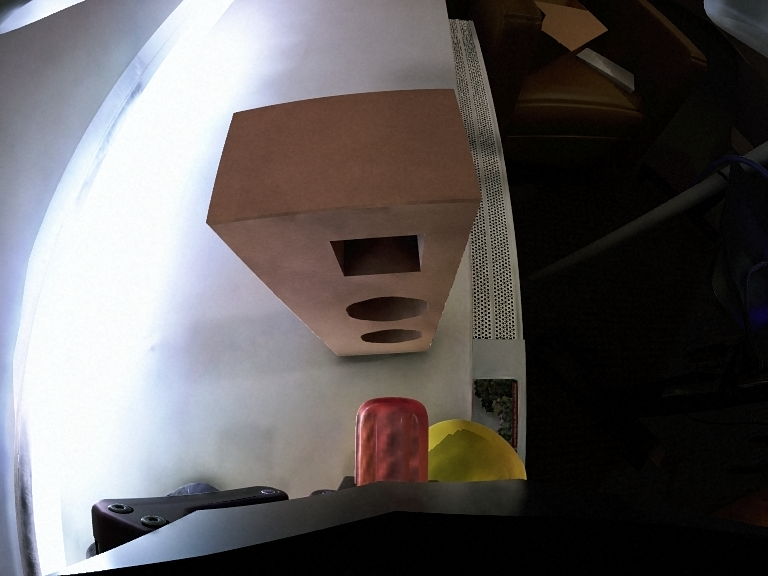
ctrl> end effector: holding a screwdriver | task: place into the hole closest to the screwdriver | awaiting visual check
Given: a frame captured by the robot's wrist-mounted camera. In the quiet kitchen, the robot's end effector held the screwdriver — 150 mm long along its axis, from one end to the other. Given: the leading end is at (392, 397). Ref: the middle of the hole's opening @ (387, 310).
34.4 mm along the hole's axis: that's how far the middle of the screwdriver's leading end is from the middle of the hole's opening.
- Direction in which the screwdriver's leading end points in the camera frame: [0.01, -0.94, 0.35]
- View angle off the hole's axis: 73°
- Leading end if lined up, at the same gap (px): (392, 396)
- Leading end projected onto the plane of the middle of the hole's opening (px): (388, 314)
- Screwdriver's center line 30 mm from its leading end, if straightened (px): (396, 471)

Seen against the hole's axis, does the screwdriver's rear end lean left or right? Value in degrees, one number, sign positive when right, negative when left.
-3

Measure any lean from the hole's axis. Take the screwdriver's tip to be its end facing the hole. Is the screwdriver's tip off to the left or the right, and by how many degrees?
The right, 3°

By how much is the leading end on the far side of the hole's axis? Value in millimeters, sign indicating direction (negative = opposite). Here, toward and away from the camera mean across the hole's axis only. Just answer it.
+6.1

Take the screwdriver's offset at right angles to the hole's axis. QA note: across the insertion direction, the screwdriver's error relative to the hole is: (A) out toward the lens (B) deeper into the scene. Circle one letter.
B
